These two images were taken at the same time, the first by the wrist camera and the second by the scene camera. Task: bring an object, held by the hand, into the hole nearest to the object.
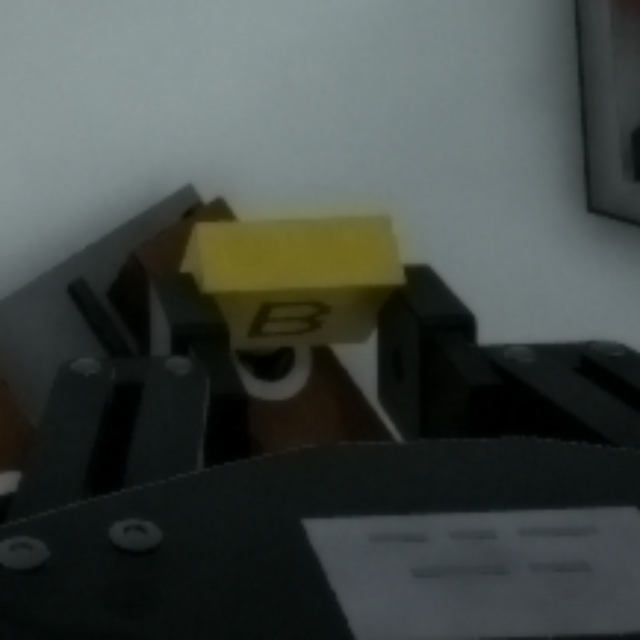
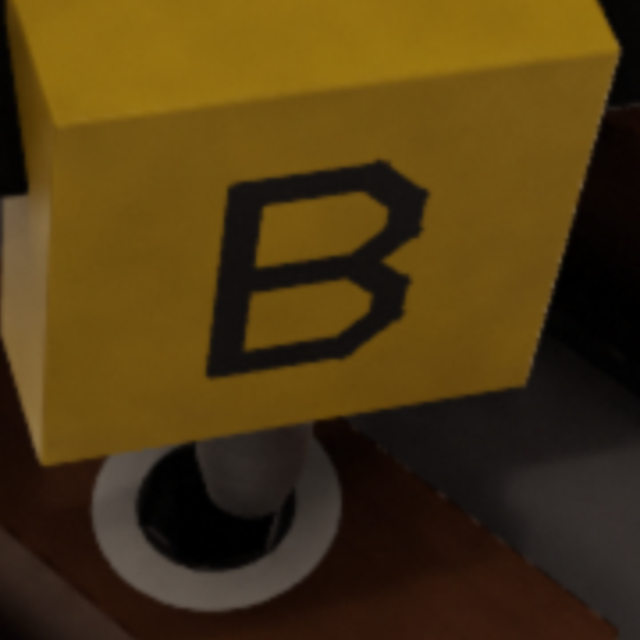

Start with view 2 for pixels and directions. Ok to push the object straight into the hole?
No. Tilt the object's rear end 8° left and 2° closer to the camera, pivoting on its leading end. Move the object 1.8 mm left and 0.5 mm farther from the camera. Then slide it straight in.

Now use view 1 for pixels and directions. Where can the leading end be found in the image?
(257,339)

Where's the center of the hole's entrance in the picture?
(265,350)

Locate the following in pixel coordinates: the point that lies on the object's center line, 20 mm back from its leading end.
(280,292)

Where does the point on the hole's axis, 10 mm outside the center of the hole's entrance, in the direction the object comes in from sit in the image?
(286,327)

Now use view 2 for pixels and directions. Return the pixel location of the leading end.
(246,487)

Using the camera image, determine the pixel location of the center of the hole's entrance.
(215,503)

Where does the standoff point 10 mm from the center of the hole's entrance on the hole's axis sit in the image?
(203,398)

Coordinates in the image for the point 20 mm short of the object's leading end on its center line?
(283,243)

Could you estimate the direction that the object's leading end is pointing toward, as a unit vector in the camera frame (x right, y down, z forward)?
[-0.11, 0.53, 0.84]

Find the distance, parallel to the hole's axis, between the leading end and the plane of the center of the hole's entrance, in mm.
2.0 mm

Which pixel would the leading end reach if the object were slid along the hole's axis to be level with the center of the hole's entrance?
(248,507)

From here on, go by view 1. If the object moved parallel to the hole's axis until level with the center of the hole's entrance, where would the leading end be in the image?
(253,344)
